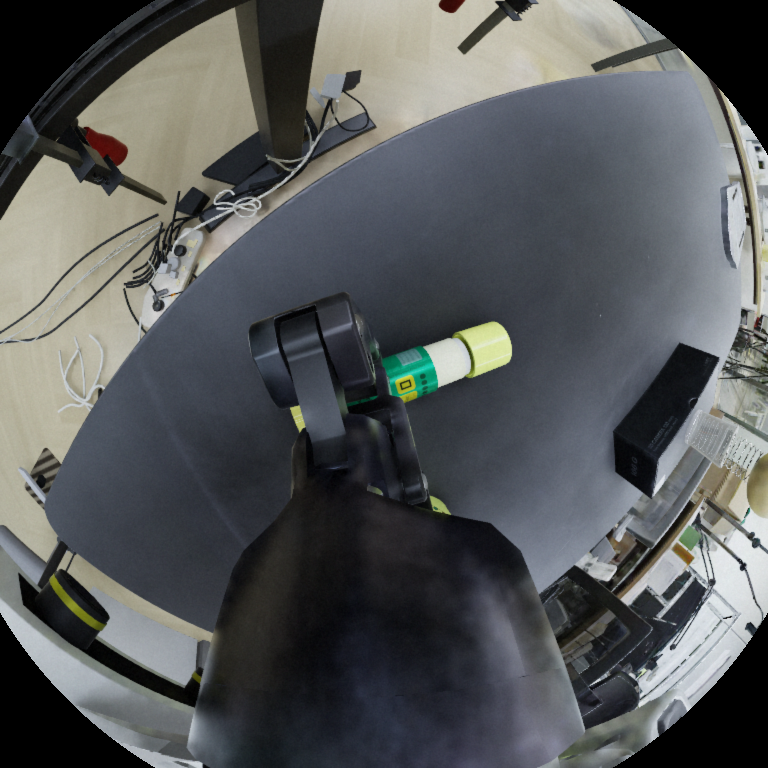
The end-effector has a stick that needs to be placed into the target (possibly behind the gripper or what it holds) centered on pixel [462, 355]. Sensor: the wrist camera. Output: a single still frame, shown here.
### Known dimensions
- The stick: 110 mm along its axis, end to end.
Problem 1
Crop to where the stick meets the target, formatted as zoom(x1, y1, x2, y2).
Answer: zoom(380, 290, 530, 440)
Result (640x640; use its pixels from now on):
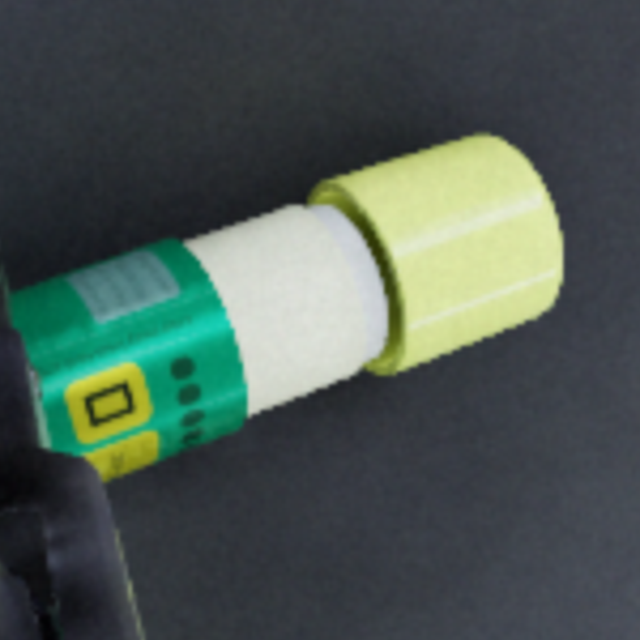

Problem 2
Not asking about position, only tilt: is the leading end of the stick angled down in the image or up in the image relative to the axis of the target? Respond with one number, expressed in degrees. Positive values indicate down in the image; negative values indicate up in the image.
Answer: -1

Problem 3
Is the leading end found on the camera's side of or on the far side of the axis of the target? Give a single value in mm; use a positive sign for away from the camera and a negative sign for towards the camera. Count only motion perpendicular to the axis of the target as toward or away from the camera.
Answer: 1.6

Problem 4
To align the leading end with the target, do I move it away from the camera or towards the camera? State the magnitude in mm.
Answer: towards, 1.6 mm

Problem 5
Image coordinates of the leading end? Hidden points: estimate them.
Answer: [346, 281]

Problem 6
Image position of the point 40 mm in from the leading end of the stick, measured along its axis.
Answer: [106, 369]

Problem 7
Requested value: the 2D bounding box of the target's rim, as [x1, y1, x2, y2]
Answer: [308, 190, 401, 366]

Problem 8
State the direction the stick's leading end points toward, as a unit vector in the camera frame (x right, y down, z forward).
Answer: [0.93, -0.34, 0.16]

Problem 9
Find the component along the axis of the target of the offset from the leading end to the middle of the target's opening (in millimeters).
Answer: 0.4 mm

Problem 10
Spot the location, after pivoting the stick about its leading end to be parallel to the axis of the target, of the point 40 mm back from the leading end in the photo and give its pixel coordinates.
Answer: [104, 366]

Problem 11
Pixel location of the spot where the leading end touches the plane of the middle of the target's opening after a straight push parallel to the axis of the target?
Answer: [348, 280]
